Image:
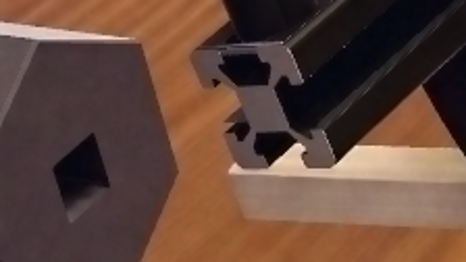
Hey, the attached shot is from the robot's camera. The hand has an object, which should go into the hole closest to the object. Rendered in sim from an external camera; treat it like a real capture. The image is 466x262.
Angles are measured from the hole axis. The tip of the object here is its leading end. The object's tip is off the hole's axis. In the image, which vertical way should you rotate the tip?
Up

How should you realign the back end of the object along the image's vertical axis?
Tilt it down

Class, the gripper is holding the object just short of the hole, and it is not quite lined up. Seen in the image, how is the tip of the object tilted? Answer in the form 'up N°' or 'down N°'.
down 6°

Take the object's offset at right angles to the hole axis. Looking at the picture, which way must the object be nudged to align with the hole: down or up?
Down

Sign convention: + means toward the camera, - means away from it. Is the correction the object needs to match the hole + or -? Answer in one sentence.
The correction is -.

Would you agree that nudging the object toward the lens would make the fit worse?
Yes

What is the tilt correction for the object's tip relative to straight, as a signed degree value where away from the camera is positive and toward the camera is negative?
-5°

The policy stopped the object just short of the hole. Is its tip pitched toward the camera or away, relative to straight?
Its tip is pitched away from the camera.

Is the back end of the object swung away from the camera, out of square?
No
